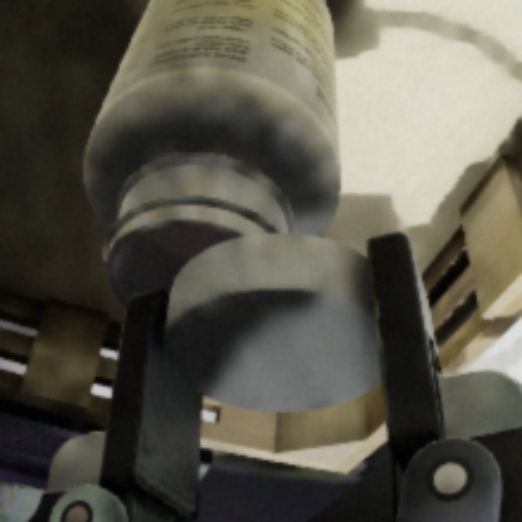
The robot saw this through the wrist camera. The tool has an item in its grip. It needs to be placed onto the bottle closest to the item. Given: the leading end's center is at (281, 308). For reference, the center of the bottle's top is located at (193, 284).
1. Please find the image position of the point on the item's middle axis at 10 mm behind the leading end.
(280, 355)
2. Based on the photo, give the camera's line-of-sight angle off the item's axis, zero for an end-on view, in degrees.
53
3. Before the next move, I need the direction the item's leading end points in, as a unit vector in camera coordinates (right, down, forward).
[0.03, -0.72, 0.69]
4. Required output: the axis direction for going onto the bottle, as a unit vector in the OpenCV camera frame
[0.05, -0.71, 0.70]
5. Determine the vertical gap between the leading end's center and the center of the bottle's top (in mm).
6.1
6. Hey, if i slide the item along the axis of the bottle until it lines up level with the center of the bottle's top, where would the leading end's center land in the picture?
(282, 282)
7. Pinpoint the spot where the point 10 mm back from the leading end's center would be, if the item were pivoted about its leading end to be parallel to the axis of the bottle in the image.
(279, 354)
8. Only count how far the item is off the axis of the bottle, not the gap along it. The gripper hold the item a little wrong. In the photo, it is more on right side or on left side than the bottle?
Right side
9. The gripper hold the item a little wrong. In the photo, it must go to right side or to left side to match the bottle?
Left side
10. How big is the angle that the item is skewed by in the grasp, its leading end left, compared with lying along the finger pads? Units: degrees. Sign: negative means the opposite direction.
-1
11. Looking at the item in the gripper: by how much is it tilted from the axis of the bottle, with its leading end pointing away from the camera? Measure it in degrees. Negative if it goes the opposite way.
-1
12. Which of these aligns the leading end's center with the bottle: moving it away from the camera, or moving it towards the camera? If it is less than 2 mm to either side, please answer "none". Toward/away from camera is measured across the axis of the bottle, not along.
away
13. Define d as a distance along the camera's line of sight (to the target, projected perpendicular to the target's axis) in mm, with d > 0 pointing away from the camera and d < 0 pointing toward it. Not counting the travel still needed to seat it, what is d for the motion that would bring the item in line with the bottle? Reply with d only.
3.4
